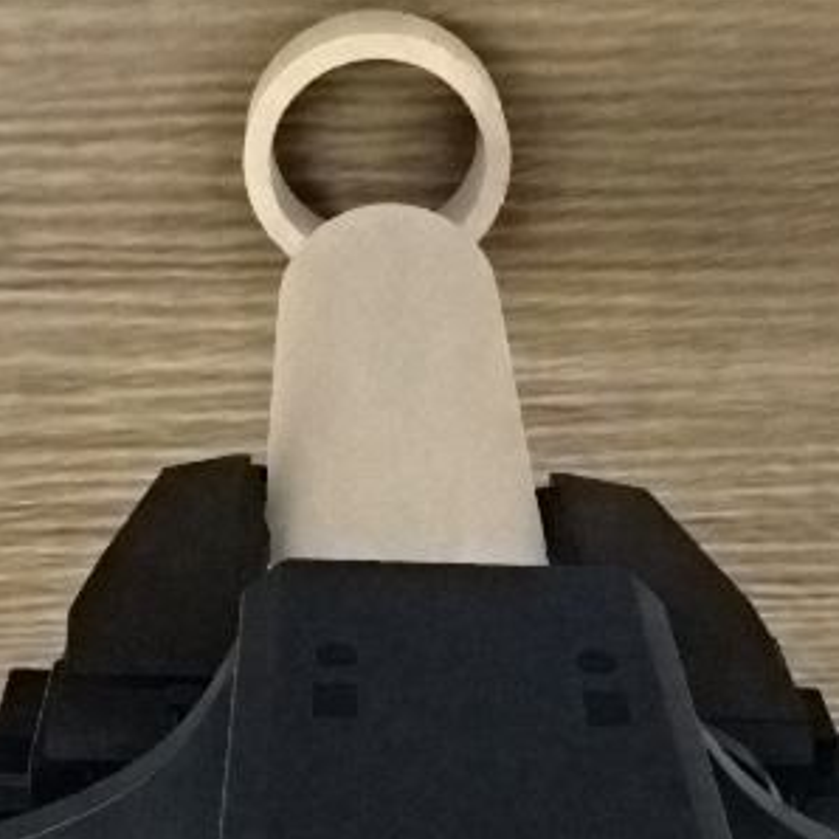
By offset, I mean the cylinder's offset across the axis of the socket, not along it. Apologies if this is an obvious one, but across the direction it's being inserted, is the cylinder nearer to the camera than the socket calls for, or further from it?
further
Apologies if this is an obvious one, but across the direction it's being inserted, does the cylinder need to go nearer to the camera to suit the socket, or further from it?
nearer
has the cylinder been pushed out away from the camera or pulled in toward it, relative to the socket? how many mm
pushed out away from the camera, 5.4 mm
